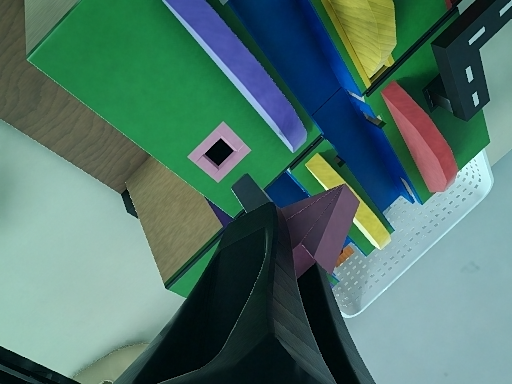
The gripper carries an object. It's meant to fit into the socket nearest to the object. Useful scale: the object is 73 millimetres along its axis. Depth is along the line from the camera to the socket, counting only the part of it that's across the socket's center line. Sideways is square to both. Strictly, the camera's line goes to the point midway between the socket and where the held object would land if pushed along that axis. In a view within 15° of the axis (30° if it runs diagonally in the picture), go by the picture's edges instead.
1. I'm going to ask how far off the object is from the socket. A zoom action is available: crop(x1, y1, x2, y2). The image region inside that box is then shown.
crop(180, 120, 300, 240)
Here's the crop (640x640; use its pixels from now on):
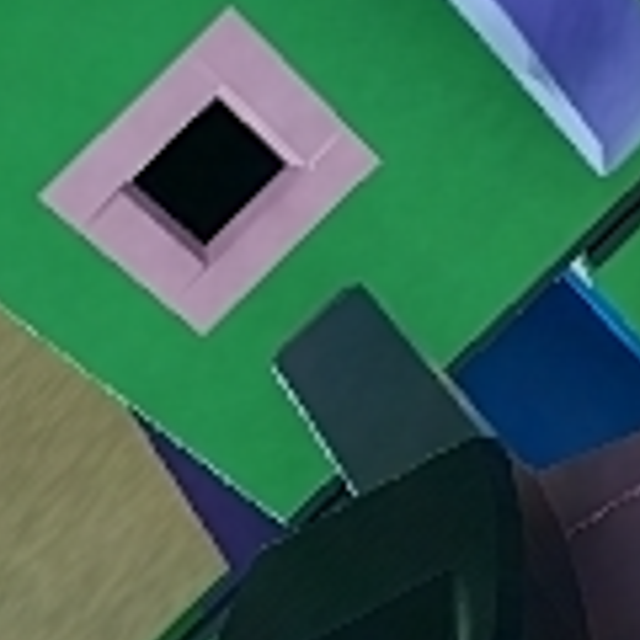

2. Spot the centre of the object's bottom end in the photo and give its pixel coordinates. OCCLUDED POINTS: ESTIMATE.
(340, 344)

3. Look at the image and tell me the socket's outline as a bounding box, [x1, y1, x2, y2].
[125, 90, 303, 261]

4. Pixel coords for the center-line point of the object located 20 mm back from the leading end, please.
(411, 440)

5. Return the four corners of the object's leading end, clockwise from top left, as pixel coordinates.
(271, 347), (345, 277), (408, 342), (335, 410)

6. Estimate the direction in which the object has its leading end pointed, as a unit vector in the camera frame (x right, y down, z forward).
[-0.30, -0.38, 0.88]

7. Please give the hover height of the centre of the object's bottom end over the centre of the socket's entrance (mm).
25.7 mm

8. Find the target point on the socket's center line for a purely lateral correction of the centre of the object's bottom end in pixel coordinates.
(330, 318)

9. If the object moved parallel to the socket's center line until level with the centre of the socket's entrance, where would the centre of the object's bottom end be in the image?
(226, 203)

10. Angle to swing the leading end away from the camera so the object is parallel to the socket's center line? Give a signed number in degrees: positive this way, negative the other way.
-14

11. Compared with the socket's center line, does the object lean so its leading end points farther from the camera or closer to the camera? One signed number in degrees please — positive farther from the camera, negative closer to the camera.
14

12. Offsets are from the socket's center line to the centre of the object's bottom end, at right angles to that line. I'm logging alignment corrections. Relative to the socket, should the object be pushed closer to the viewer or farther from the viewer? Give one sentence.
It should be pushed closer to the viewer.

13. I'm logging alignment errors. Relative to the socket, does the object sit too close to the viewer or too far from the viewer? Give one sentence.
It sits too far from the viewer.

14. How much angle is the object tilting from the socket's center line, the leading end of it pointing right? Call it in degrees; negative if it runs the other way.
1
